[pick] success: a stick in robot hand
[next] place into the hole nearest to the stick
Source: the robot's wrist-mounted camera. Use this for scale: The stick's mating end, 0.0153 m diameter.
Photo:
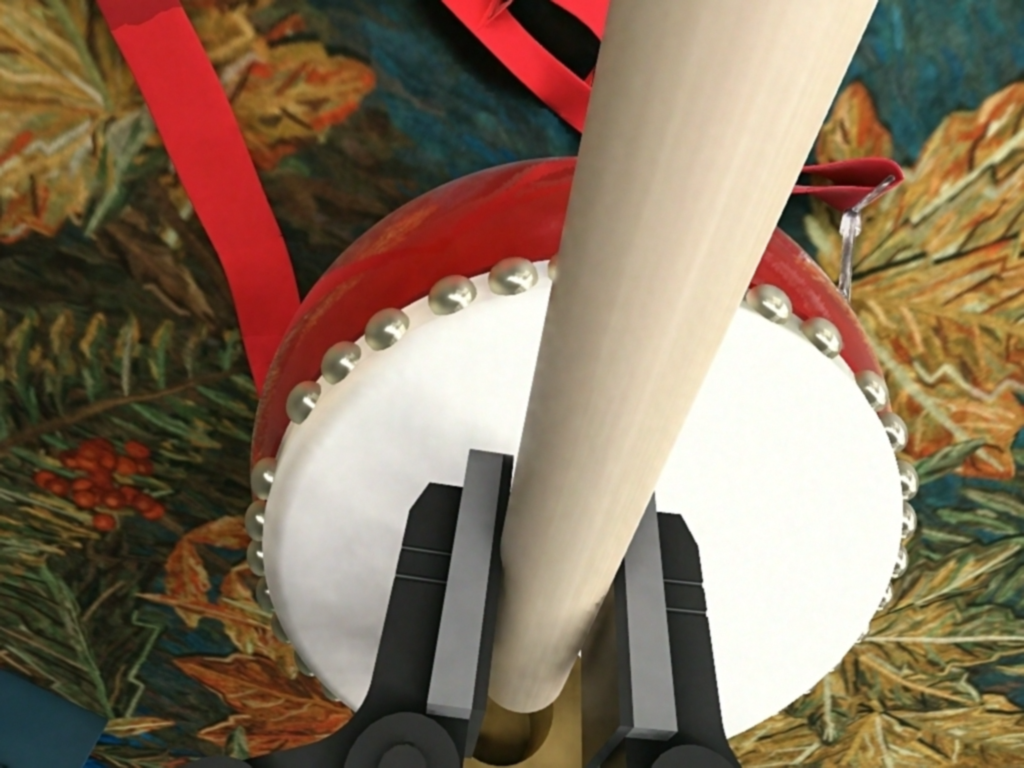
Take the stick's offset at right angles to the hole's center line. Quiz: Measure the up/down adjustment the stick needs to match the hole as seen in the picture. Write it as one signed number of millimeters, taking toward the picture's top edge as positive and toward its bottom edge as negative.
-3.9 mm
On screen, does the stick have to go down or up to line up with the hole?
Down
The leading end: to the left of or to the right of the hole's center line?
Right
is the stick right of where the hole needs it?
yes
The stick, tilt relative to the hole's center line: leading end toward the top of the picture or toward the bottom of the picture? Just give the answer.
Down
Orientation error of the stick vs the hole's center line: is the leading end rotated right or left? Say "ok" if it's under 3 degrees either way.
Right
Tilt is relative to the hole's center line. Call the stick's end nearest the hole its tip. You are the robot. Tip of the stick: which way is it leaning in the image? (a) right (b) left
a
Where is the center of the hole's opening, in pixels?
[500, 703]
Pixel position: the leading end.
[520, 669]
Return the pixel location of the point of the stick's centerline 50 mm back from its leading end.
[578, 489]
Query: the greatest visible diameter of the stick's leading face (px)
91 px
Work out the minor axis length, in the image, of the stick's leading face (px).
85 px
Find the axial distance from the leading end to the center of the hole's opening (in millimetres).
7.0 mm
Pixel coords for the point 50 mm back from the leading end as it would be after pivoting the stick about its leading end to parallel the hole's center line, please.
[622, 545]
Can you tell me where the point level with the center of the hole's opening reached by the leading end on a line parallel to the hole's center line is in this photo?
[511, 680]
